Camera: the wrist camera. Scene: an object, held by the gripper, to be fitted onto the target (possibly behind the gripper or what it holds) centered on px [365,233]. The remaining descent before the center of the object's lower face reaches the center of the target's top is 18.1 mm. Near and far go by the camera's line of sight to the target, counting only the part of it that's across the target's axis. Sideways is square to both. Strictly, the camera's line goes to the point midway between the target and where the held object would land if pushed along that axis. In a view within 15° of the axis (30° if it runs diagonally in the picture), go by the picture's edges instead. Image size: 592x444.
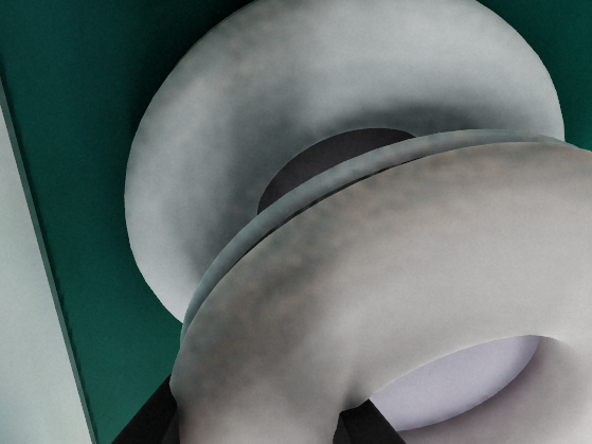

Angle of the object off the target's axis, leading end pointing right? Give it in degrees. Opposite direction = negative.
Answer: 1

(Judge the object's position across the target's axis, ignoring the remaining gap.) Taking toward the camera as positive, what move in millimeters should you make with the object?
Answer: 8 mm

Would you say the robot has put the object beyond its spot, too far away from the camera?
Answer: Yes

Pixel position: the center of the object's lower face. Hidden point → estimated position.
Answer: x=408, y=319

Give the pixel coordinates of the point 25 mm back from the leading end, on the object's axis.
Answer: x=465, y=437

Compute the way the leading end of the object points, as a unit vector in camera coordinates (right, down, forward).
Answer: [-0.19, -0.62, 0.77]

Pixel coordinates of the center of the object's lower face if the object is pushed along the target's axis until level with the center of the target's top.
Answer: x=376, y=255
